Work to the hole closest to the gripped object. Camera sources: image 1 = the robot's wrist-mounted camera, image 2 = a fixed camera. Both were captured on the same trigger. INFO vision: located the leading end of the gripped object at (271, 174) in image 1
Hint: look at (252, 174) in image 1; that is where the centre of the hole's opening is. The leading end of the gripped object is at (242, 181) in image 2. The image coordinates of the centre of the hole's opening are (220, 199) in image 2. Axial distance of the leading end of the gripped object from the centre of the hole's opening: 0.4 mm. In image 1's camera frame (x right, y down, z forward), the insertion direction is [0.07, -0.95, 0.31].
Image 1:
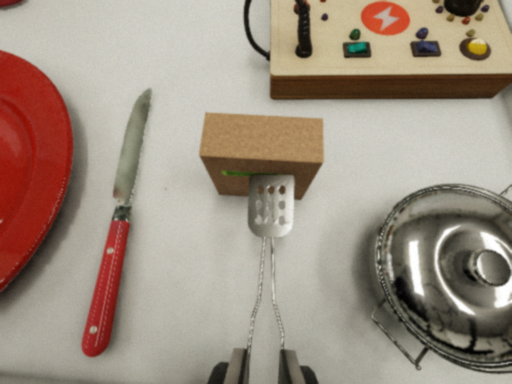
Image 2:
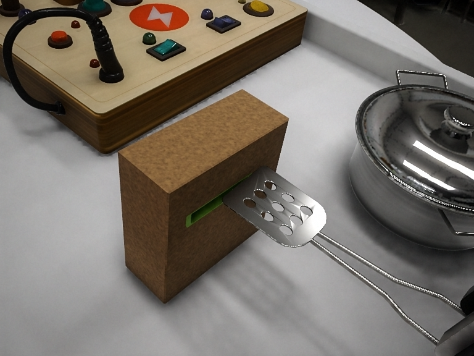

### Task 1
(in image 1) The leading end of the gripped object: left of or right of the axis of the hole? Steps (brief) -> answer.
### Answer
Leading end at (271, 174), hole at (252, 174)
Gap along the axis ≈ 0.4 mm
Pushed straight in, it lands at (271, 174)
Its miss has a component of 19.6 px right
Scale that way ≈ 1.67 px/mm
Offset = 19.6 / 1.67 = 11.7 mm
Answer: right
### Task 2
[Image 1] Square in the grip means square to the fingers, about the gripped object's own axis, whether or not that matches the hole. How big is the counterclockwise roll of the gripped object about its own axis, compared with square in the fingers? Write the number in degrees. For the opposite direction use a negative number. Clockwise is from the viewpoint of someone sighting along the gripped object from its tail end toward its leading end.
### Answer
+6
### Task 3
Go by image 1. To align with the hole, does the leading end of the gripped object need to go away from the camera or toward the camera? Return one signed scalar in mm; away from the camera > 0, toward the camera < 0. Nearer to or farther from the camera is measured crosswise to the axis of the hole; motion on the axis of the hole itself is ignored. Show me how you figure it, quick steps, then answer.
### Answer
Image 1: leading end at (271, 174), hole at (252, 174)
Image 2: leading end at (242, 181), hole at (220, 199)
Let g be the gap along the axis, d the offset away from image 1's camera, and s the offset to the right in image 1
s ≈ 11.8 mm
In image 1 it looks -0.8 mm out along the axis: 0.93 g + 0.38 d - 0.02 s = -0.8
In image 2 it looks -11.0 mm across the axis (down is positive): 0.61 d - 0.79 s = -11.0
Solving: g = 0.5 mm, d = -2.8 mm
Answer: +2.8
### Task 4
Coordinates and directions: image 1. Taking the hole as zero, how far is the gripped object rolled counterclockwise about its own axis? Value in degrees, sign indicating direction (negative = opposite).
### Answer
+7
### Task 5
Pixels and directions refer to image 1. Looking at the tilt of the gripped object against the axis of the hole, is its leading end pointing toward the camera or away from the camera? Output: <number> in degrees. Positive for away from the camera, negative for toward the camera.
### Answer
+1
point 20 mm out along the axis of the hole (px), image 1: (249, 206)
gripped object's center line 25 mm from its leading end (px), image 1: (270, 215)
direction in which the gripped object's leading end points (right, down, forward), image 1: [0.06, -0.94, 0.32]
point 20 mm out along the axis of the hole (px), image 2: (258, 228)
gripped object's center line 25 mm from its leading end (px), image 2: (290, 216)
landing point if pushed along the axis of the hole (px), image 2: (241, 180)
